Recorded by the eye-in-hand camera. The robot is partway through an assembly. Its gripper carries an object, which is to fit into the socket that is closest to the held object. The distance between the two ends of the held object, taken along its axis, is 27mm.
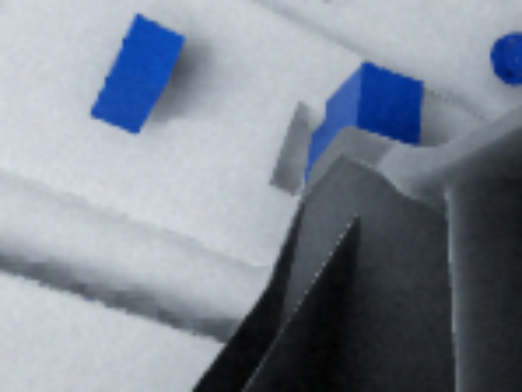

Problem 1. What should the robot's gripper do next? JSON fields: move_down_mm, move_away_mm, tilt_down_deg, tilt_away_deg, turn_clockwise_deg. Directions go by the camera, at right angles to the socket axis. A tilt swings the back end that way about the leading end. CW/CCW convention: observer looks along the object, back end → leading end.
{"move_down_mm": -6.0, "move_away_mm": -0.4, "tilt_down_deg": 13, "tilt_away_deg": -4, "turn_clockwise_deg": 0}
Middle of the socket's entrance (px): (306, 151)
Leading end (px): (325, 176)
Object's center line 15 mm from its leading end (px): (358, 150)
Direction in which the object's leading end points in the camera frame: [-0.39, 0.37, 0.84]
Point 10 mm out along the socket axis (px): (326, 144)
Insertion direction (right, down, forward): [-0.41, 0.15, 0.90]
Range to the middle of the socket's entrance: 13.7 cm
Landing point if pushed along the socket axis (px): (315, 178)
